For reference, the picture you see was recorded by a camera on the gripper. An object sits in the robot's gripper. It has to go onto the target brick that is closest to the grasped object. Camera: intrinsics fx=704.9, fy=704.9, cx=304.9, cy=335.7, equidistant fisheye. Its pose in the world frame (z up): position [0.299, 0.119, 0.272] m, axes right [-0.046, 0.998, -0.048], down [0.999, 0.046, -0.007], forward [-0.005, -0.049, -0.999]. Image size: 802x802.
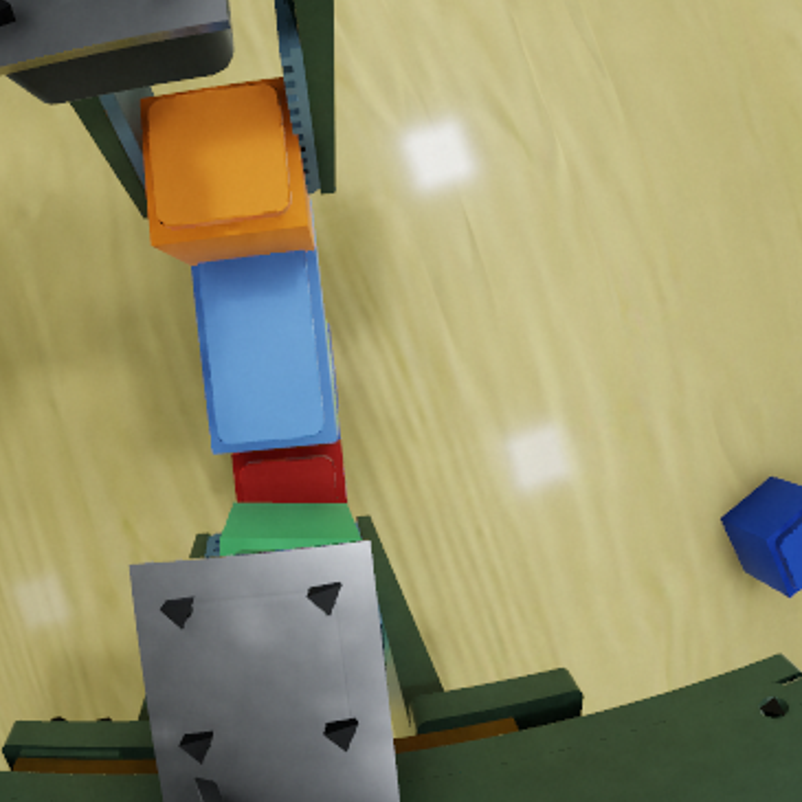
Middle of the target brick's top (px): (290, 507)
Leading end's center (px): (290, 557)
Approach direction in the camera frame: [0.05, 0.01, 1.00]
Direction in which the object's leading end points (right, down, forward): [-0.02, 0.02, 1.00]
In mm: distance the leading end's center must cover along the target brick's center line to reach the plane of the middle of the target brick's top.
Unclear from nearly end-on: about 0 to 18 mm. A look from the side would help.
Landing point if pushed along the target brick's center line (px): (290, 553)
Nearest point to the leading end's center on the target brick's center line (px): (289, 509)
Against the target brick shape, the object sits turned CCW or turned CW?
CW
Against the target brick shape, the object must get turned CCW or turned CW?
CCW
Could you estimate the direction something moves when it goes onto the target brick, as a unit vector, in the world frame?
[0.00, 0.00, -1.00]
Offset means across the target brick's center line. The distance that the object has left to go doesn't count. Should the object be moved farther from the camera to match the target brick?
No
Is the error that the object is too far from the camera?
Yes
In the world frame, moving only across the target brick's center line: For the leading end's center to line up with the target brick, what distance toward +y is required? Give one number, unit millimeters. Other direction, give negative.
-0.8
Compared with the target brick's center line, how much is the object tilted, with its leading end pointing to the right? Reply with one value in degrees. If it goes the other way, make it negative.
-3.7
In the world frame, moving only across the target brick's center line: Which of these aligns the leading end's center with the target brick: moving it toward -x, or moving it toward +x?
-x
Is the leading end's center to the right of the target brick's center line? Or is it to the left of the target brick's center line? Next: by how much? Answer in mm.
3.6 mm right
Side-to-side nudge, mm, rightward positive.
-3.6 mm
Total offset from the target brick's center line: 14.0 mm
